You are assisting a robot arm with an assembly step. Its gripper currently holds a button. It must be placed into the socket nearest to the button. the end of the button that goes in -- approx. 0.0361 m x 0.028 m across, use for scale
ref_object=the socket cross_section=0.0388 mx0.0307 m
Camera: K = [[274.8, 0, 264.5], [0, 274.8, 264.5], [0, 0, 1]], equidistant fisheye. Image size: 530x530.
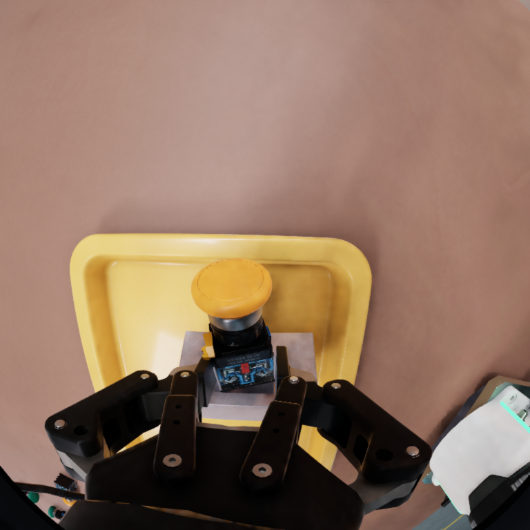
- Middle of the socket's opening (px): (244, 371)
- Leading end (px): (244, 369)
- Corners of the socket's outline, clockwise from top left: (218, 351), (273, 352), (273, 393), (214, 391)
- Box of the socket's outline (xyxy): [214, 351, 273, 393]
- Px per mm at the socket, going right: 1.5
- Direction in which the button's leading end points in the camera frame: [0.04, 0.82, 0.58]
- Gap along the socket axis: 4 mm
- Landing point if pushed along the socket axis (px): (244, 371)
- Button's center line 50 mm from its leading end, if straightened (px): (236, 332)
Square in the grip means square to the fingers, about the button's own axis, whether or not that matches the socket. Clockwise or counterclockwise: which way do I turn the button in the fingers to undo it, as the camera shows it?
clockwise
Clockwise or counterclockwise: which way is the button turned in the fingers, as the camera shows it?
counterclockwise
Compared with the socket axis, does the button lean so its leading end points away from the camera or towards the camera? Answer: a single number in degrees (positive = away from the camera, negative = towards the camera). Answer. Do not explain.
-10.7
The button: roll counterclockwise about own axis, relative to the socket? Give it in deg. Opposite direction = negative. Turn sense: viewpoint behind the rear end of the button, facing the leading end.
14.3
